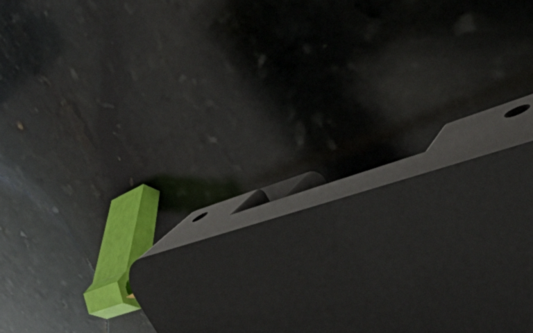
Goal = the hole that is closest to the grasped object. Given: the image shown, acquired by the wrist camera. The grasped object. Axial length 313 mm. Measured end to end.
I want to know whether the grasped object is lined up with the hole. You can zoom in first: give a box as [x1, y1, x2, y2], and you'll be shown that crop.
[70, 233, 170, 333]
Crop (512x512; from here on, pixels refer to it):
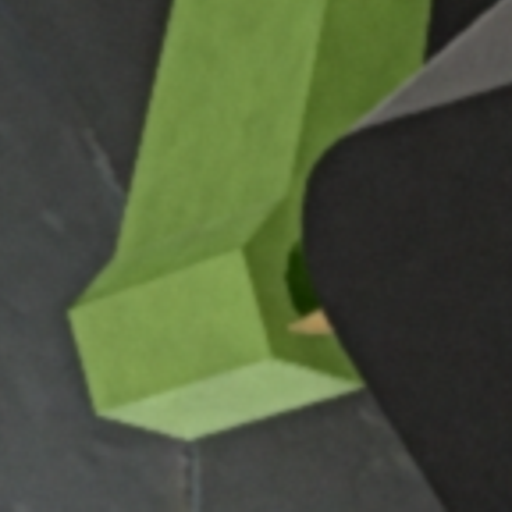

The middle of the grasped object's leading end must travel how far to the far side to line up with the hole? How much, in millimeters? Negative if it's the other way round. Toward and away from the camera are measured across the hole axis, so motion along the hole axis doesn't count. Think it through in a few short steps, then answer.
Leading end at (290, 328), hole at (333, 279)
Gap along the axis ≈ 1.0 mm
Pushed straight in, it lands at (283, 330)
Its miss has a component of 62.8 px to the near side
Scale that way ≈ 9.99 px/mm
Offset = 62.8 / 9.99 = 6.3 mm
Answer: 6.3

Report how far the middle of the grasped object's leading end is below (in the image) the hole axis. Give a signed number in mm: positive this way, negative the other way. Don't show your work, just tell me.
2.8

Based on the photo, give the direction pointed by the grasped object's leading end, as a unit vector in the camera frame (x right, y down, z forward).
[-0.71, 0.27, 0.65]
